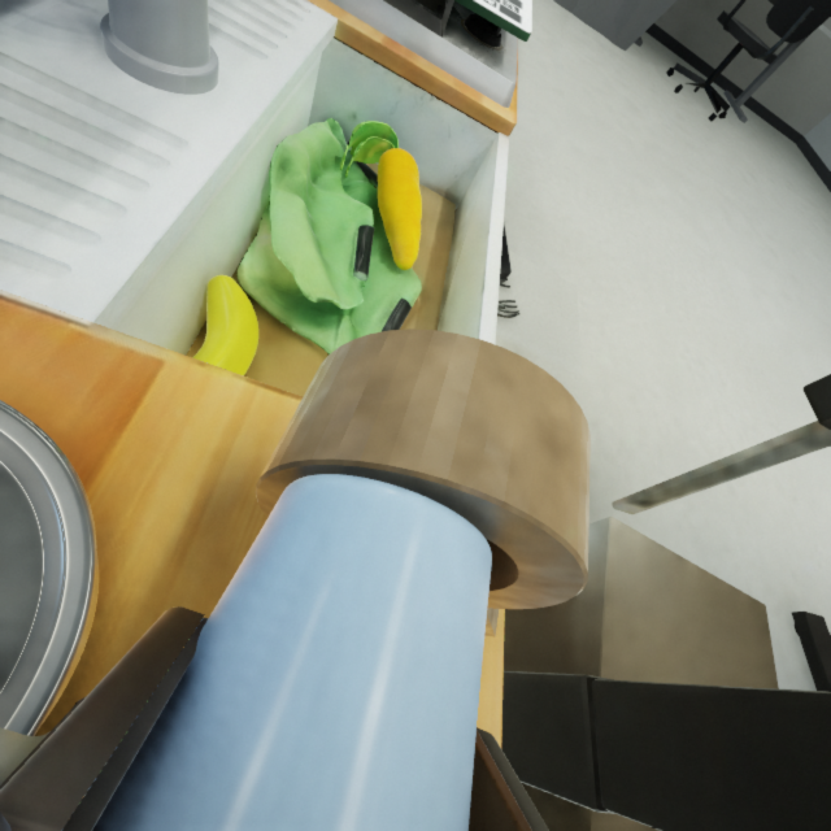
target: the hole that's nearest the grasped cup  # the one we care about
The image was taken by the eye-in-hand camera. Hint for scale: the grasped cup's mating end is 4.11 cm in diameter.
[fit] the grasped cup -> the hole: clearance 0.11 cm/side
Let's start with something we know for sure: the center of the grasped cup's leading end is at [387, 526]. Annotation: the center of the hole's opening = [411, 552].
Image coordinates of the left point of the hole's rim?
[311, 522]
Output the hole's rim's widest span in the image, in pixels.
215 px
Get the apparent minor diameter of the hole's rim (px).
70 px
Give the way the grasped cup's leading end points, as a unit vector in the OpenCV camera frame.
[0.26, -0.78, 0.56]
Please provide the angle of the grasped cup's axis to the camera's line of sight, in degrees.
71°
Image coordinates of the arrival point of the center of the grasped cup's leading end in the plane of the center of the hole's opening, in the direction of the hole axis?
[388, 520]
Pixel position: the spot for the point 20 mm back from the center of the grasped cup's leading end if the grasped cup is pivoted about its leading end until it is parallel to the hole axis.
[348, 648]
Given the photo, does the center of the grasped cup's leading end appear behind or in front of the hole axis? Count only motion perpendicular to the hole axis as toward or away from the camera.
In front
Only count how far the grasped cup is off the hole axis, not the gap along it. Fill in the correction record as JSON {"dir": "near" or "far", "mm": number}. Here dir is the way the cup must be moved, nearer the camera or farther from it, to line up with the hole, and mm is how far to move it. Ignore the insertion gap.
{"dir": "far", "mm": 13.6}
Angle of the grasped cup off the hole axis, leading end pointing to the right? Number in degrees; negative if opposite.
1
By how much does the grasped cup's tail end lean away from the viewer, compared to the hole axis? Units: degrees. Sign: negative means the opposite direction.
1
